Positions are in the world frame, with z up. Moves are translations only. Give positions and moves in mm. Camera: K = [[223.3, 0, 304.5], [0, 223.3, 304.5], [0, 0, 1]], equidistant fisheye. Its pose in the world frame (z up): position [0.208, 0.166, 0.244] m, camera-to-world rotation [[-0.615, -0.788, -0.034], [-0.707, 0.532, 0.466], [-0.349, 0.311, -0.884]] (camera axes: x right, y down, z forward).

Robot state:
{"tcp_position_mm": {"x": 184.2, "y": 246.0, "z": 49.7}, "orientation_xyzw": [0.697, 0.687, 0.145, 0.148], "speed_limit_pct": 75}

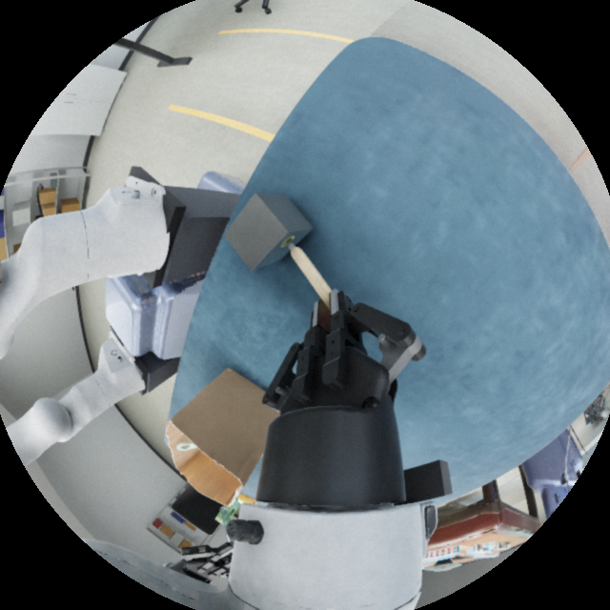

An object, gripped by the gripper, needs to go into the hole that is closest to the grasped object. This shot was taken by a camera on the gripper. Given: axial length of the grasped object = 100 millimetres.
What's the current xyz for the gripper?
{"x": 184.2, "y": 246.0, "z": 49.7}
